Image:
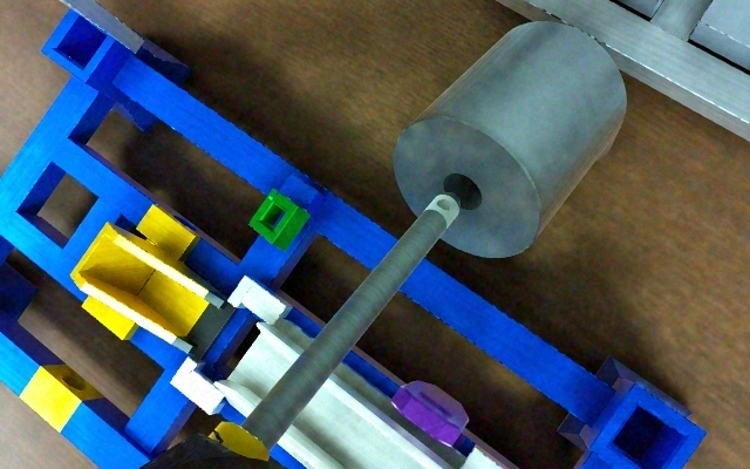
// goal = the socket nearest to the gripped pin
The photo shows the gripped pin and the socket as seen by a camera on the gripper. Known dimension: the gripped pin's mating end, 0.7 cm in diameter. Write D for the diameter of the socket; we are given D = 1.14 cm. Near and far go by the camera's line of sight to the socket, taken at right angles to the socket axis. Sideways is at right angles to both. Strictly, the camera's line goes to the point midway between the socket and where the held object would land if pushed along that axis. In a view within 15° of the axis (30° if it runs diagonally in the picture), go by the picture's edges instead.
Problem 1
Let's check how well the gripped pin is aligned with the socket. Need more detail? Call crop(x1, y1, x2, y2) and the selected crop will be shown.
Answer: crop(380, 130, 520, 270)
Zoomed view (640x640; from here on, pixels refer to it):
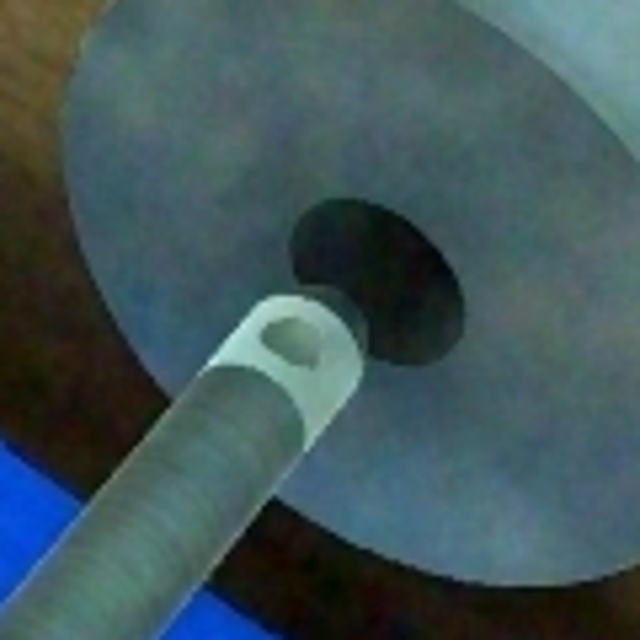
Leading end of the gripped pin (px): (329, 318)
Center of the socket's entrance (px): (376, 283)
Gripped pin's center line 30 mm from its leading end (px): (73, 631)
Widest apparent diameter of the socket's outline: 203 px
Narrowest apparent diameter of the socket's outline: 132 px
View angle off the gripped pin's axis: 41.0 deg
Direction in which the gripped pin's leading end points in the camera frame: [0.49, -0.54, 0.68]
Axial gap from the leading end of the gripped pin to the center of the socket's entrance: 4.1 mm
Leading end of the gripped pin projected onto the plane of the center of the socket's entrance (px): (367, 275)
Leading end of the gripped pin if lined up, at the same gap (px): (338, 326)
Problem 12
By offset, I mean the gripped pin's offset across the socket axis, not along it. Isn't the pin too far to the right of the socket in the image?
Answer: No
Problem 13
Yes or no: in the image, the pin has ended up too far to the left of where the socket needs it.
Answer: Yes
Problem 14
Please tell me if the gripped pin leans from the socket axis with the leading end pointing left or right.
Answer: Left
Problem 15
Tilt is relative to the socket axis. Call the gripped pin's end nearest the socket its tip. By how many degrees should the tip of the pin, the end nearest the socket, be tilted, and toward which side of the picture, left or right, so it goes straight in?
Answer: 1.9° to the right
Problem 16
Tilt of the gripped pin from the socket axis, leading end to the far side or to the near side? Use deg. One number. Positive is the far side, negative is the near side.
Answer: 9.4
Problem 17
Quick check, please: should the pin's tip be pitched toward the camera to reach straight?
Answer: Yes
